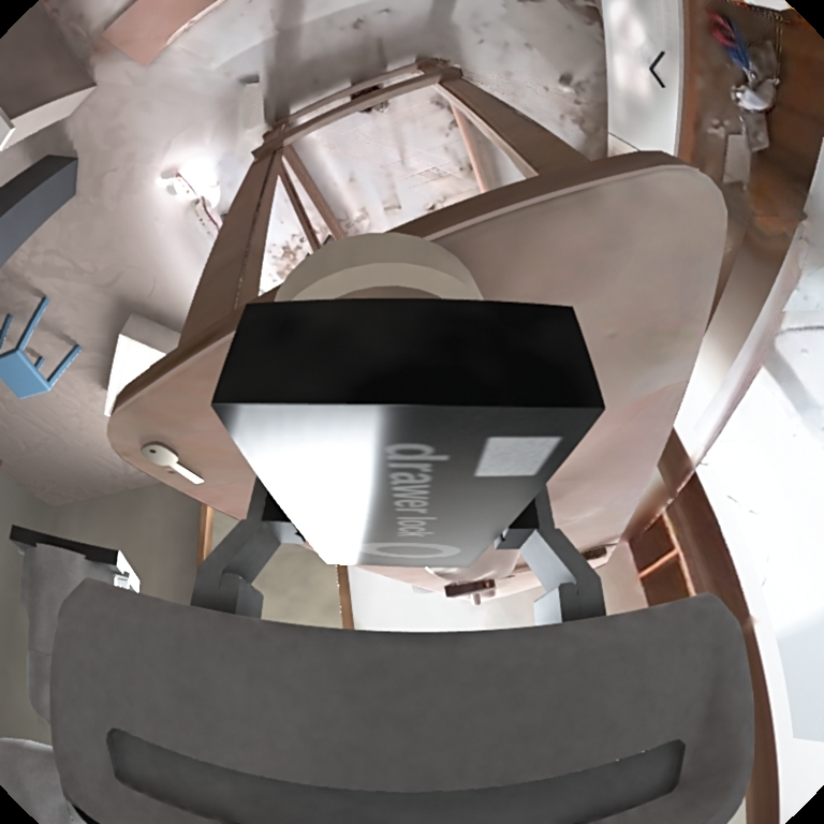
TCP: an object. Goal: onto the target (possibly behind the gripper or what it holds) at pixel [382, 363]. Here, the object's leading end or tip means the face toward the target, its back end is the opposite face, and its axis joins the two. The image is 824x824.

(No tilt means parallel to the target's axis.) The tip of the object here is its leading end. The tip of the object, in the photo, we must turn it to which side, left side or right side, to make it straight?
left
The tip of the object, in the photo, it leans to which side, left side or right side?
right
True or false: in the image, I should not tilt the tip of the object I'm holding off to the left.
False
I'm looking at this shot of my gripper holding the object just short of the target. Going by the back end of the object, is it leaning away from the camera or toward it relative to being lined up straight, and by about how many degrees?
Away from the camera, 4.7°
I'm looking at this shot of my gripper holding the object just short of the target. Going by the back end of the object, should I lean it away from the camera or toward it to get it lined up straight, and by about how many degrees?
Toward the camera, 4.7°
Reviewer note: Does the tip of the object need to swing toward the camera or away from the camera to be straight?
The tip needs to swing 4.7° away from the camera.
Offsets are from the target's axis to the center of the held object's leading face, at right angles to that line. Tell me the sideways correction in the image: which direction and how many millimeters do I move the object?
Right, 1.4 mm
